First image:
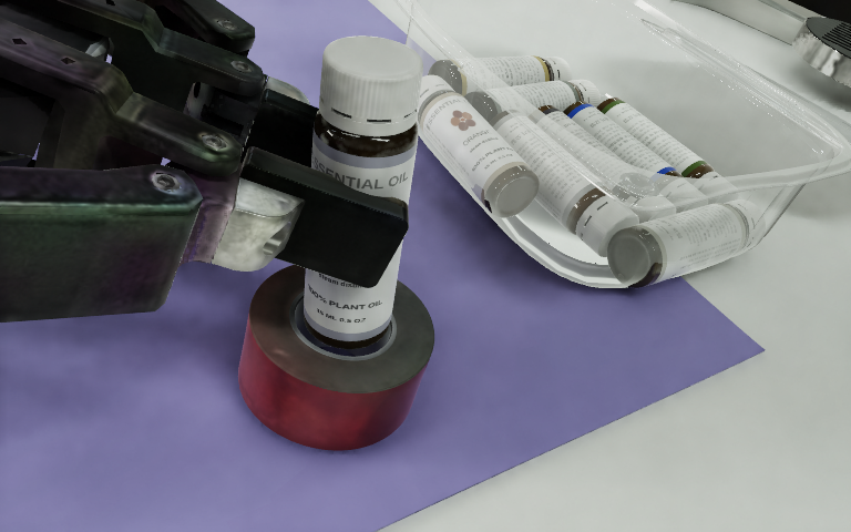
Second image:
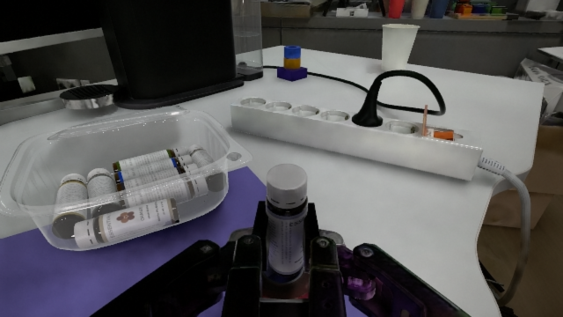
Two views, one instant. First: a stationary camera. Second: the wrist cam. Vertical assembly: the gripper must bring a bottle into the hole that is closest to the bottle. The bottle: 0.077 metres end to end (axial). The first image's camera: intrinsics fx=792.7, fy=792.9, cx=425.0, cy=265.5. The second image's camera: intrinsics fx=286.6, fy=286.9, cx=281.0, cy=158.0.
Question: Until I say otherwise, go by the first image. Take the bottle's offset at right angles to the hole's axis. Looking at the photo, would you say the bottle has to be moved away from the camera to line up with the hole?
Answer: Yes
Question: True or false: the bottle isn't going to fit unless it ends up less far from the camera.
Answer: False
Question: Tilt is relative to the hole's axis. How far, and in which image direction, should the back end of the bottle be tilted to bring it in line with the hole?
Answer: 7° to the right
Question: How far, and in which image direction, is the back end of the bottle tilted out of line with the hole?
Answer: 7° to the left
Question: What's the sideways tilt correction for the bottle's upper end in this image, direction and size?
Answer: Right, 7°
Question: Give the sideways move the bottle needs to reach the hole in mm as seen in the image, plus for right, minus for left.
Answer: -1 mm
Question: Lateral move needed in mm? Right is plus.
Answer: -1 mm
